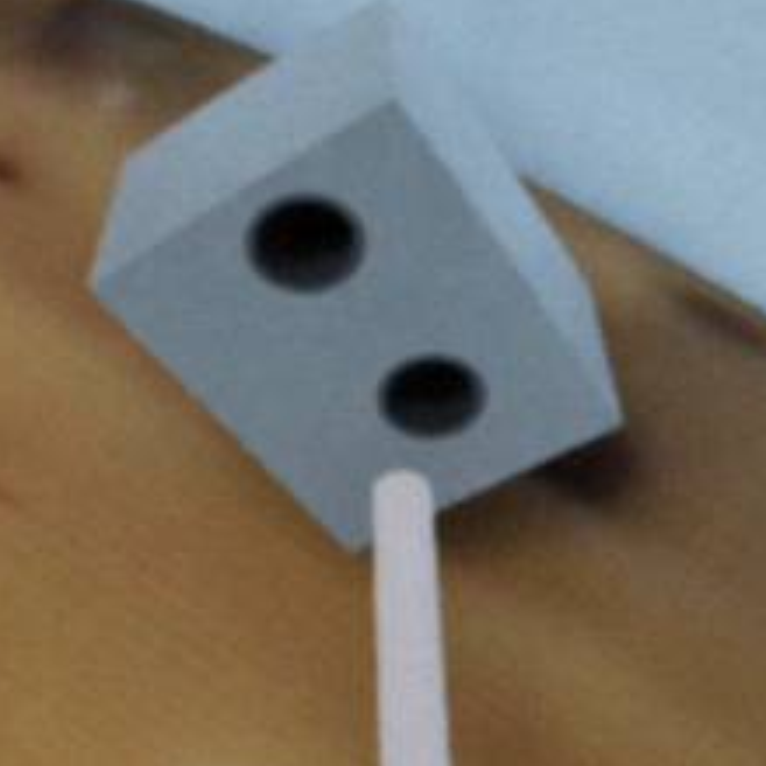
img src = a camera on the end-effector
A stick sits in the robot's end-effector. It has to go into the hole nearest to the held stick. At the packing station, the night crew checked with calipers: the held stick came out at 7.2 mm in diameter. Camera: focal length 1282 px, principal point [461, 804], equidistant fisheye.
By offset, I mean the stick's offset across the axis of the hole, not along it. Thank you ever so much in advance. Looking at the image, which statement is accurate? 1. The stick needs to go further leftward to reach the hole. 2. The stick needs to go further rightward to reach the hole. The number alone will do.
2

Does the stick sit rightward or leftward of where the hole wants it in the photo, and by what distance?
Leftward, 5 mm

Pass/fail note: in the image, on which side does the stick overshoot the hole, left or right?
Left

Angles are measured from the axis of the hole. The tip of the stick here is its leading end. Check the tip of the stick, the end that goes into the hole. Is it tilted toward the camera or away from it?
Toward the camera

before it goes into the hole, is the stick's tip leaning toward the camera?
yes

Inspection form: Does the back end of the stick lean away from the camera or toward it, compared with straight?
The back end leans 3° away from the camera.

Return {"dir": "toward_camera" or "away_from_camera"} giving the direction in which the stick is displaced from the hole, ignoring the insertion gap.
{"dir": "toward_camera"}
